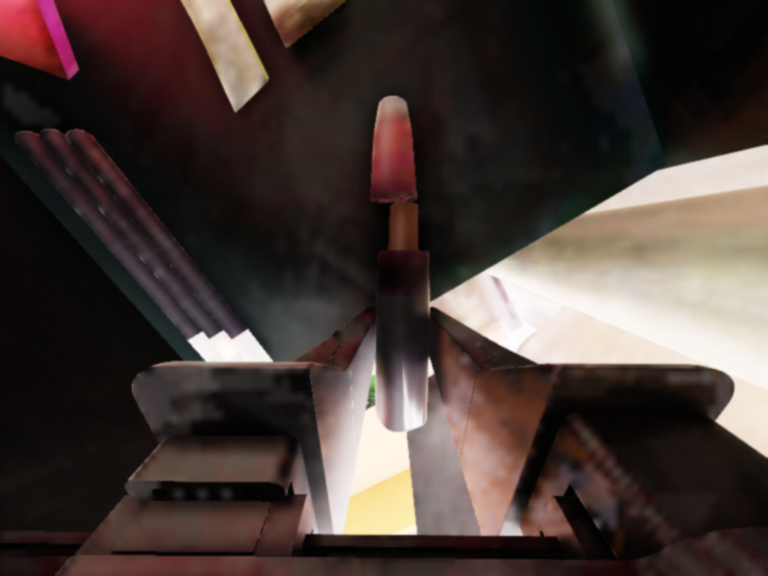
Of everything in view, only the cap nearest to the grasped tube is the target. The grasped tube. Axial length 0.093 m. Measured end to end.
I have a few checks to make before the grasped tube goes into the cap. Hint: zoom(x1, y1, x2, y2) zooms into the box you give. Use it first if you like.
zoom(360, 130, 510, 280)
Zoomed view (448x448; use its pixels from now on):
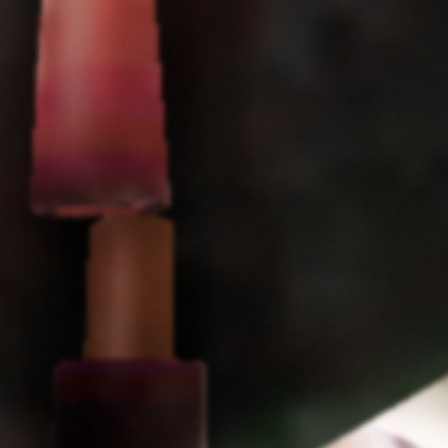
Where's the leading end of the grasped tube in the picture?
(131, 223)
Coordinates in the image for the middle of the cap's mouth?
(99, 210)
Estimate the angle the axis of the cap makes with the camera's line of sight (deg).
83
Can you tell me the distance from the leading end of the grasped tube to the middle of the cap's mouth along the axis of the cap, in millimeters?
1.8
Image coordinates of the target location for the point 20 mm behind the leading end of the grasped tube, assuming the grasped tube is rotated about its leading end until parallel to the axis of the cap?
(129, 369)
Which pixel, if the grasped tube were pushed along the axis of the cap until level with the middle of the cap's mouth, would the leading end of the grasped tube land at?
(131, 210)
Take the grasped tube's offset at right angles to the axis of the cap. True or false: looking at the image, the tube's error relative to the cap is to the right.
True
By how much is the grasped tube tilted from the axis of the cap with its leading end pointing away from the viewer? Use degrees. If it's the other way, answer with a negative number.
8
